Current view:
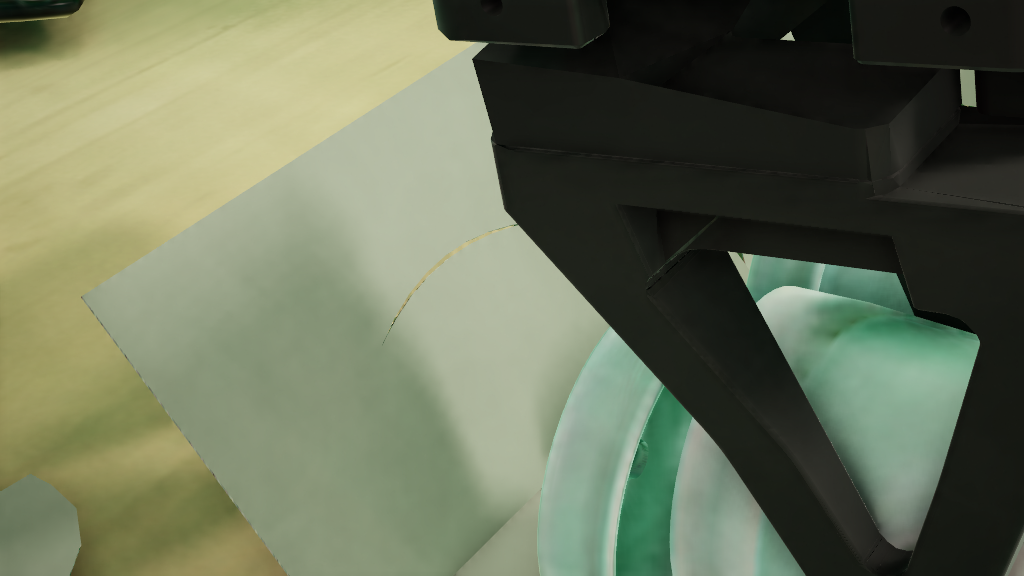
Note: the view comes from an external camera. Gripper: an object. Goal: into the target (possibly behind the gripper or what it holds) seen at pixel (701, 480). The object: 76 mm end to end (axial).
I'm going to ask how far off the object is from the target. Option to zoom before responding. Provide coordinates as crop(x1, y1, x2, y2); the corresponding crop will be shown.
crop(480, 46, 1010, 576)
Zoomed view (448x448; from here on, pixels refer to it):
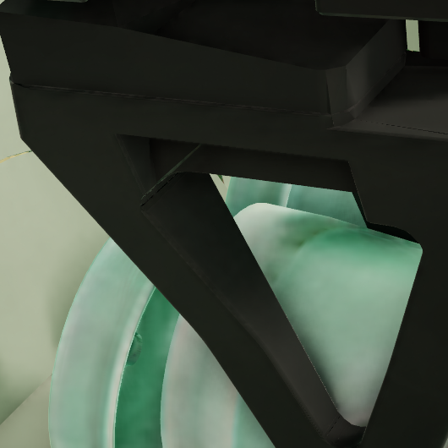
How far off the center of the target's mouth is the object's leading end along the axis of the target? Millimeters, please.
7 mm
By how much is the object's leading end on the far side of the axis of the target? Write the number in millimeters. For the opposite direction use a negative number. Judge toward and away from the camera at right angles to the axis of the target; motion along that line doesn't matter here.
-3
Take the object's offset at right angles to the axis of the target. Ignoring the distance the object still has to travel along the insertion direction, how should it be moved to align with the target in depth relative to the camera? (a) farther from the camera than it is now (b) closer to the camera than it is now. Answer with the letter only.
a
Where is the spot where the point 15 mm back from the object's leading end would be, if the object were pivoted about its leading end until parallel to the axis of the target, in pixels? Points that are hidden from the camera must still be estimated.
(315, 368)
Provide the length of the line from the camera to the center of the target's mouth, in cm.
24.8 cm
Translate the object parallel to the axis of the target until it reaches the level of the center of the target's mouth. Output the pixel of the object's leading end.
(191, 330)
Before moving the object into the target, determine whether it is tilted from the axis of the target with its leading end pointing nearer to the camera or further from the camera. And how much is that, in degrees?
0°
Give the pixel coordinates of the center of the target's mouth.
(187, 367)
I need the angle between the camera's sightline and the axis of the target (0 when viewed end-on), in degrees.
68
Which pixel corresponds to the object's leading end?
(229, 341)
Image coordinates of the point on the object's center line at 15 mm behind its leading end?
(315, 368)
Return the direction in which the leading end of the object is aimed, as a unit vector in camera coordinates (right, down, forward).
[-0.83, -0.24, 0.50]
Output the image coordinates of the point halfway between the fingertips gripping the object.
(417, 427)
